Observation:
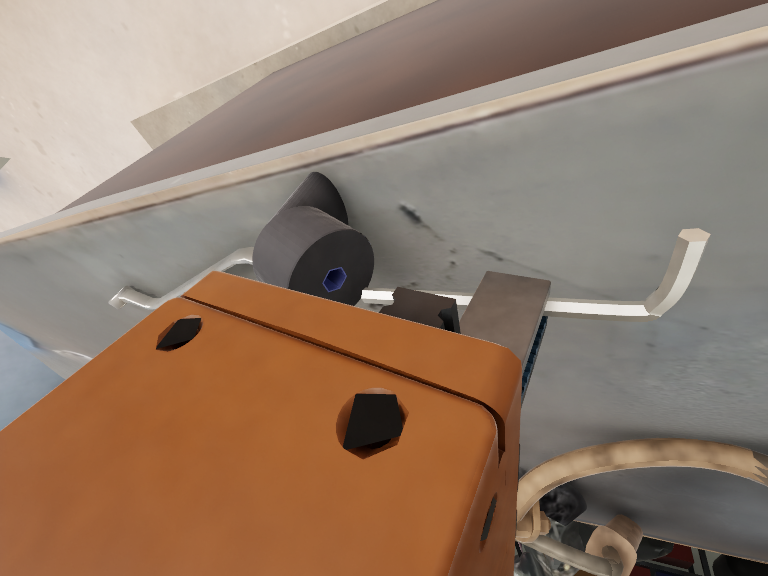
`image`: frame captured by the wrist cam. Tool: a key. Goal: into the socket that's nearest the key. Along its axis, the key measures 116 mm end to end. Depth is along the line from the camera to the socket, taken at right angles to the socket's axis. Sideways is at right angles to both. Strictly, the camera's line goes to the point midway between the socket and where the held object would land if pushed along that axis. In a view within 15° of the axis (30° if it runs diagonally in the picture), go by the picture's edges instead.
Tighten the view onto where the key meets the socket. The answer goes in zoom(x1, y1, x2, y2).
zoom(290, 230, 400, 340)
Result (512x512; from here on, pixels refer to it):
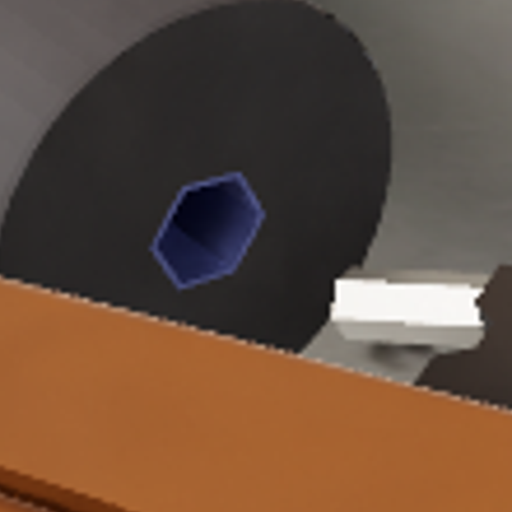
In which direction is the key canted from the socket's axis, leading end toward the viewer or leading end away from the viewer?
Toward
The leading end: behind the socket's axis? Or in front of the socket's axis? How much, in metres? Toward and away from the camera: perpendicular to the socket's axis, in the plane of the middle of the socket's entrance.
0.008 m behind
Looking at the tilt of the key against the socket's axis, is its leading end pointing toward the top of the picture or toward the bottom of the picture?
Down
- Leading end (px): (348, 303)
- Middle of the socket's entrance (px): (209, 231)
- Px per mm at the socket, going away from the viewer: 6.9
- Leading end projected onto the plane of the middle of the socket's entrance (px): (266, 244)
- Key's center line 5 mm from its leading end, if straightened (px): (380, 326)
